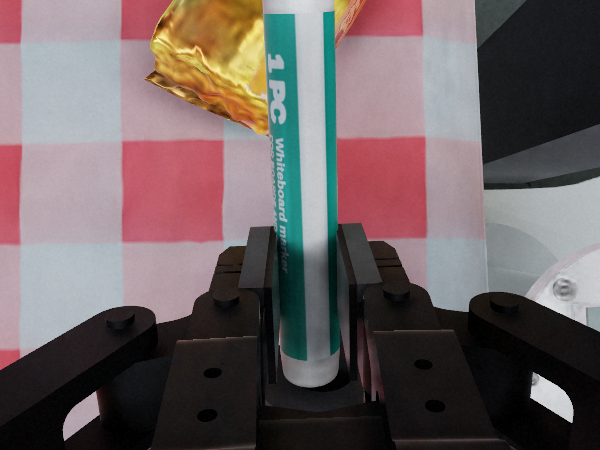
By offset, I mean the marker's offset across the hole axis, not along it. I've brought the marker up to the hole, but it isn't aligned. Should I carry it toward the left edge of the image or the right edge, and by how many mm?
The right edge, 3.2 mm
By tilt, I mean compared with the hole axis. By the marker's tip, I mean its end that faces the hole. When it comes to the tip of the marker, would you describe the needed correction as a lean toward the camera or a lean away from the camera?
Away
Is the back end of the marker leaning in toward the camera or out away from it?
away
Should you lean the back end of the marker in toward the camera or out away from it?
toward
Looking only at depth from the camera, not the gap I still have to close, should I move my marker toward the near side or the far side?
Toward the far side.
